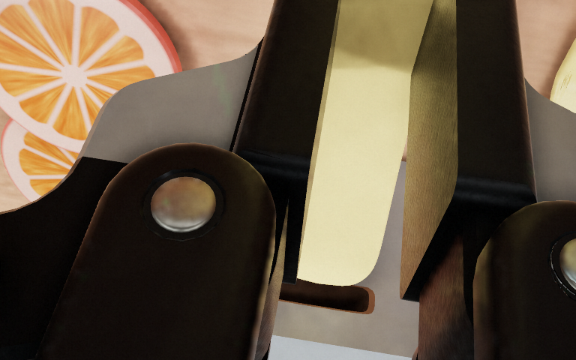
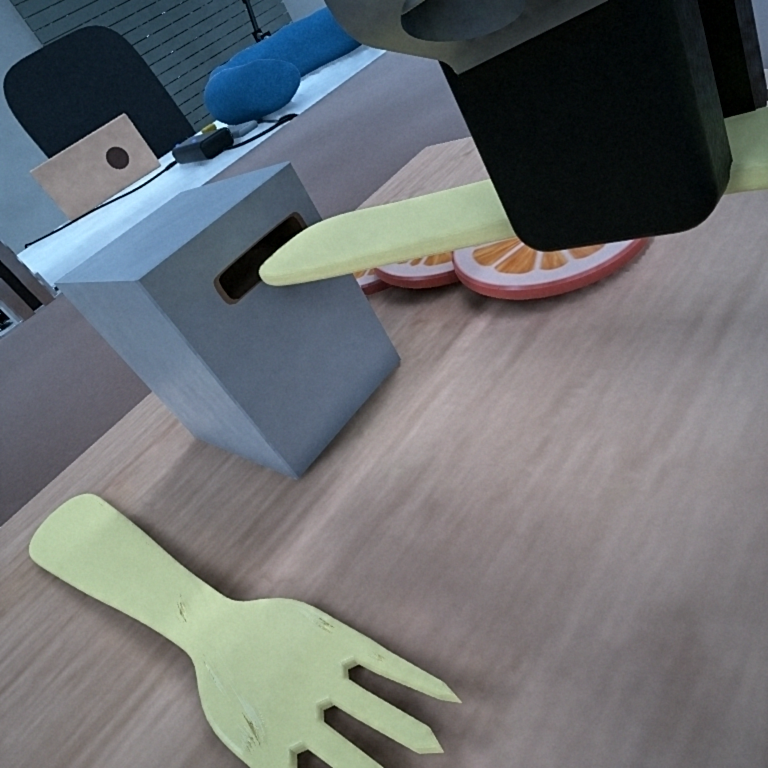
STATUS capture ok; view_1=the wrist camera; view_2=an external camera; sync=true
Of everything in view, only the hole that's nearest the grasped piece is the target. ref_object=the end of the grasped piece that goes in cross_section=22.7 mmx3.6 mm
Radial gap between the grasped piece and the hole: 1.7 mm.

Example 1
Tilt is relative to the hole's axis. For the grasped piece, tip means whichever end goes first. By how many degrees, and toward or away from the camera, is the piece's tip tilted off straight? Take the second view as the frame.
2 degrees, away from the camera.
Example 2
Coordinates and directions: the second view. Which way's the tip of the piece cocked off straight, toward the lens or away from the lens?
Away
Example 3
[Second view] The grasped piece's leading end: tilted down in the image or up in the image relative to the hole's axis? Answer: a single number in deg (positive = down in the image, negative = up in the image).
+5
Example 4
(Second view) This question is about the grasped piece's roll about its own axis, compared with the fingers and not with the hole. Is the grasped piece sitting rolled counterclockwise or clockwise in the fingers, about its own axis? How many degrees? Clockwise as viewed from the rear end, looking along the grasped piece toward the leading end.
0°
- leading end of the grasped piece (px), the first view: (320, 279)
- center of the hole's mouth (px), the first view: (316, 293)
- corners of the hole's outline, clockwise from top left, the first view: (267, 272), (369, 289), (368, 314), (262, 297)
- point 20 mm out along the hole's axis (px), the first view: (326, 248)
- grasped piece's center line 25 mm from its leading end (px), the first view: (329, 225)
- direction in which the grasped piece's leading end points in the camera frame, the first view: [-0.03, 0.58, 0.82]
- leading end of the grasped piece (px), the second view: (280, 255)
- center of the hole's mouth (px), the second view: (264, 256)
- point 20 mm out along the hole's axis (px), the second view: (316, 252)
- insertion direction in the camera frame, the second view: [-0.69, -0.12, 0.72]
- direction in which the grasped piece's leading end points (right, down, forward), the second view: [-0.66, -0.04, 0.75]
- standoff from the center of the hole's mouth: 6.9 mm
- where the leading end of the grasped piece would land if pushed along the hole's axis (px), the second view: (264, 256)
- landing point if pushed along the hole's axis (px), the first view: (317, 293)
